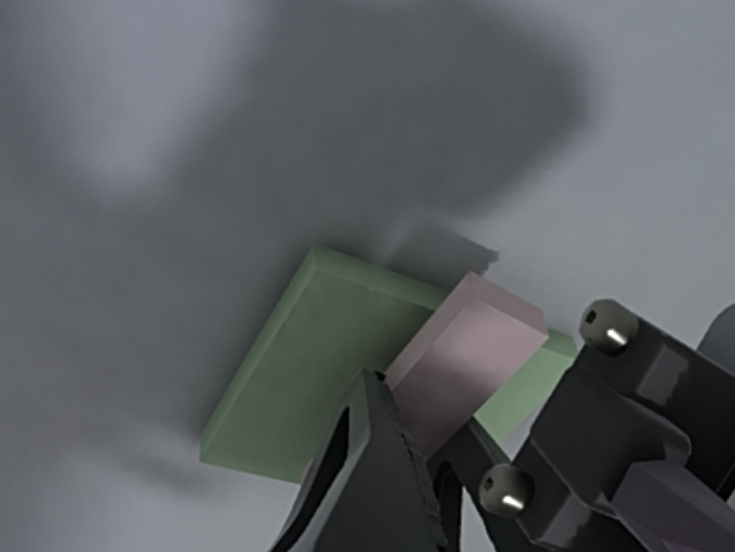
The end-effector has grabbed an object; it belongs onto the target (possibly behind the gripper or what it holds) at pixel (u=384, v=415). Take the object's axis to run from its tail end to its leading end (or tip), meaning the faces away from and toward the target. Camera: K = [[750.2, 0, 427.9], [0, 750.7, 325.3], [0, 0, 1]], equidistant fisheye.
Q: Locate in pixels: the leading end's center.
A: (410, 399)

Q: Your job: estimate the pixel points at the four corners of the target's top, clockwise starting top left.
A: (315, 268), (584, 361), (430, 511), (197, 462)

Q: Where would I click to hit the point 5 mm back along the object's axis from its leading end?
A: (410, 414)

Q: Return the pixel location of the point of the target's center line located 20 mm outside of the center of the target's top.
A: (393, 479)

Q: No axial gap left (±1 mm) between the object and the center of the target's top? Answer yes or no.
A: no

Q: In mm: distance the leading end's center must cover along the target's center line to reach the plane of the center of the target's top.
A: 9 mm

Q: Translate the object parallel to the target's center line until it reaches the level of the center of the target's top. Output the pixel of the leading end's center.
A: (405, 369)

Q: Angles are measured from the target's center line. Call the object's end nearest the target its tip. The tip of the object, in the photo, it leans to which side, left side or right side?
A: right

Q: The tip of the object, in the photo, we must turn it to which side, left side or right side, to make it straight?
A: left

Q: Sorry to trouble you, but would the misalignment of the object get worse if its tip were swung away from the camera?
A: Yes

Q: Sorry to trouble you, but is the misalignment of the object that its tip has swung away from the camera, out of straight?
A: Yes

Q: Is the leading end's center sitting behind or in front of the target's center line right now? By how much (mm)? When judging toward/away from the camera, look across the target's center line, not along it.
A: in front, 17 mm

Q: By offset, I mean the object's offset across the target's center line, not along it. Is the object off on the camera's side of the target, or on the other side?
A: the camera's side

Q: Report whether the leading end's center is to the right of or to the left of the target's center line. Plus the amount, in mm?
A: right, 7 mm

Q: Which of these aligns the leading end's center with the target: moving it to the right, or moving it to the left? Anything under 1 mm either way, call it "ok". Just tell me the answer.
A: left

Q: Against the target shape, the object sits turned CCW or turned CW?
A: CW

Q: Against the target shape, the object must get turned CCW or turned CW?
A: CCW
